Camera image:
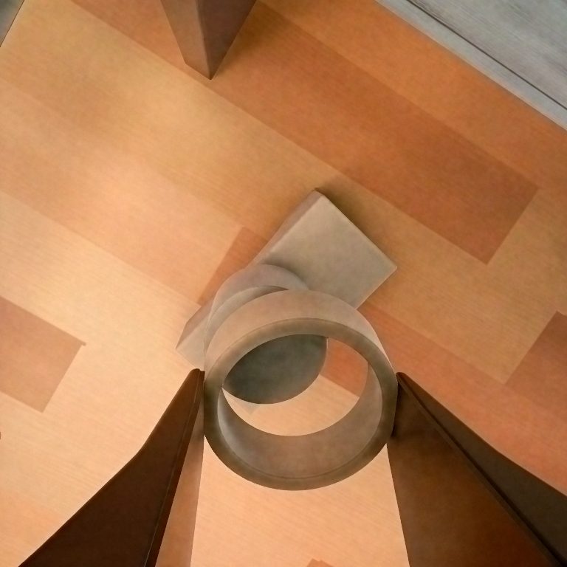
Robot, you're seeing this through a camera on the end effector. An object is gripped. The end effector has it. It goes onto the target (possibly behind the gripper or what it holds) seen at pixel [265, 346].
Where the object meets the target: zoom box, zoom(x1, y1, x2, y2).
zoom(170, 230, 470, 530)
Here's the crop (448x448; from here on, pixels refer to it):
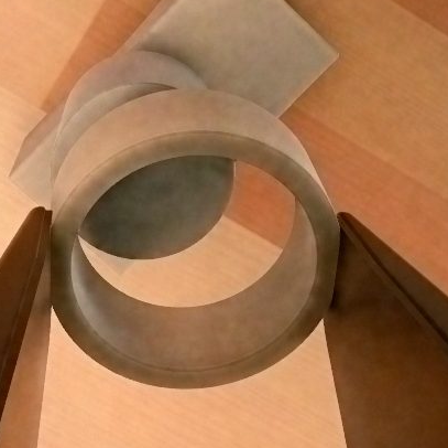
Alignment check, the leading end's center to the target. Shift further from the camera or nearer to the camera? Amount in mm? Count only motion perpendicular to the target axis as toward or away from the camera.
5 mm nearer
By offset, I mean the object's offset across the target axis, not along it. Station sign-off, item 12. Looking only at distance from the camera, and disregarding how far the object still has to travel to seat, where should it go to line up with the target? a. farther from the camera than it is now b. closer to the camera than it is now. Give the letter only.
b
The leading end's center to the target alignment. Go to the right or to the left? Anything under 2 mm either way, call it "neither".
Left
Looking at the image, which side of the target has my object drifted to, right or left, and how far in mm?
Right, 6 mm
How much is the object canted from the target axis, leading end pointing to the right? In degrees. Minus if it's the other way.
0
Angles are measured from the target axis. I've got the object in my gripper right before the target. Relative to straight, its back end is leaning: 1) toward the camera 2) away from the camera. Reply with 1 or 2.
2
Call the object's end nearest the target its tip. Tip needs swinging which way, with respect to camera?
Away from the camera.
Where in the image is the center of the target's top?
(143, 173)
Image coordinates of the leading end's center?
(185, 212)
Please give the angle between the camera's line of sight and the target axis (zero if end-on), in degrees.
18
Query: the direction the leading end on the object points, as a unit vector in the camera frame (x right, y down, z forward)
[-0.07, -0.35, 0.93]
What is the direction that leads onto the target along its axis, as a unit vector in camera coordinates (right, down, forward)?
[-0.05, -0.20, 0.98]
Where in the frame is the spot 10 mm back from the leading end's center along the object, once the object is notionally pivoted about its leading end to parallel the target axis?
(190, 237)
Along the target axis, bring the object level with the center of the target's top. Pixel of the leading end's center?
(183, 199)
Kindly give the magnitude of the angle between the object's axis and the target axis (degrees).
9
